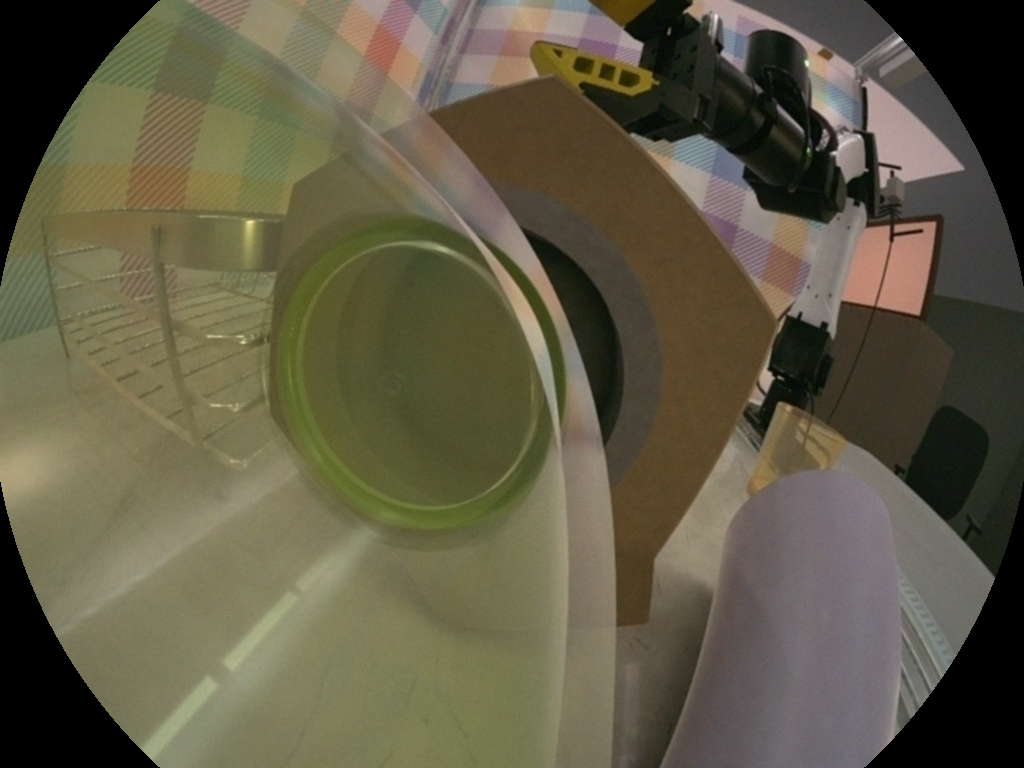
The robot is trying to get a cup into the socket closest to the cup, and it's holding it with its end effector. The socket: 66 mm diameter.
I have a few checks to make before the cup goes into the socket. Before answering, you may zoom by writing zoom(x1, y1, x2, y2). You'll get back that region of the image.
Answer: zoom(240, 10, 780, 550)
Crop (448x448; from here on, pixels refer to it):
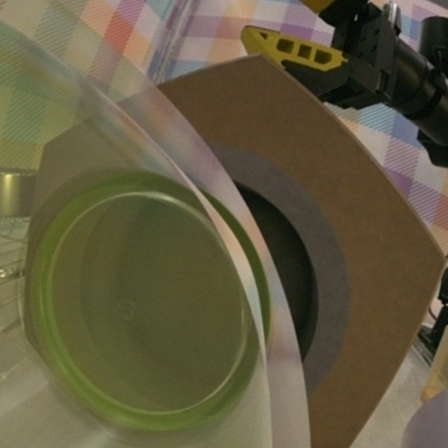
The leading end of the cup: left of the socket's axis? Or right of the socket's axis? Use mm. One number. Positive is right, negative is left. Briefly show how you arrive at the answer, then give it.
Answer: Leading end at [135, 309], socket at [183, 306]
Gap along the axis ≈ 12.4 mm
Pushed straight in, it lands at [158, 295]
Its miss has a component of 24.3 px left
Scale that way ≈ 3.64 px/mm
Offset = 24.3 / 3.64 = 6.7 mm
=> -6.7
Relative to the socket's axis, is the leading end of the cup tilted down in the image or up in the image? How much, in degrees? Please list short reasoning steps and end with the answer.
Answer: Leading end at [135, 309]
30 mm back along its center line: [35, 358]
If it were straight, that would be at [38, 371]
The difference has a component of 12.6 px up in the image
At about 6.66 px/mm, that's 12.6 / 6.66 = 1.9 mm
Its tail end leans asin(1.9 / 30) = 4° that way, so its leading end points down in the image
=> down, 4 deg
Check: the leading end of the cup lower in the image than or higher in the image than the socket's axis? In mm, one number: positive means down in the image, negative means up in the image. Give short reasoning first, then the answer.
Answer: Leading end at [135, 309], socket at [183, 306]
Gap along the axis ≈ 12.4 mm
Pushed straight in, it lands at [158, 295]
Its miss has a component of 9.7 px up in the image
Scale that way ≈ 3.82 px/mm
Offset = 9.7 / 3.82 = 2.5 mm
=> -2.5
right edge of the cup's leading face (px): [270, 318]
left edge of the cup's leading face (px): [43, 302]
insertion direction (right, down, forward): [0.21, -0.29, 0.93]
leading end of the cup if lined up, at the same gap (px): [163, 322]
